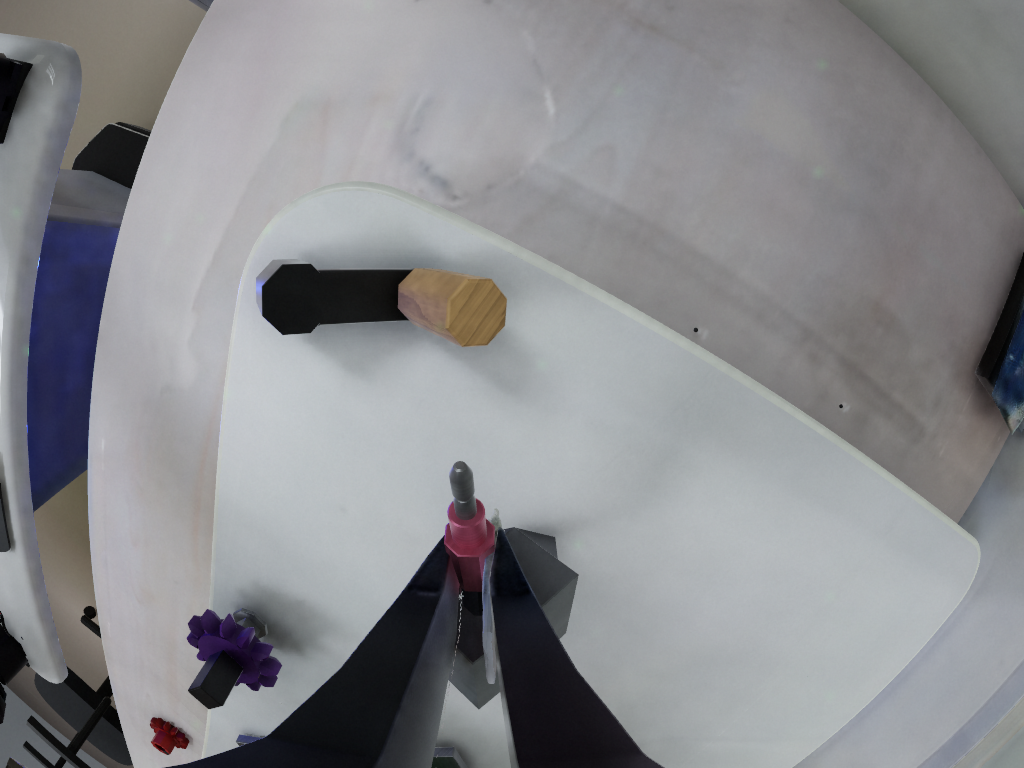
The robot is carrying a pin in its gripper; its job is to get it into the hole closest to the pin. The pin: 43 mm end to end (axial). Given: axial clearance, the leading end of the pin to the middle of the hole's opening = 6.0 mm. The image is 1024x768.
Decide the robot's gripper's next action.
Swing the pin's tail end 11° further from the camera, pivoting on its leading end. Shift the pin 2.2 mm to the right and 2.5 mm nearer to the camera. Then slide it straight in.
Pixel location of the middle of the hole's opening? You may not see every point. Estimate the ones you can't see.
[485, 594]
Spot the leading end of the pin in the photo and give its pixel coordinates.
[475, 572]
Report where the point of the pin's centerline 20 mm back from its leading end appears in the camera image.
[469, 532]
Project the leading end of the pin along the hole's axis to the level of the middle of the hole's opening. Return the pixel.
[476, 586]
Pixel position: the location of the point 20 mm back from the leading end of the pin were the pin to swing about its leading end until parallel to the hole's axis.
[471, 517]
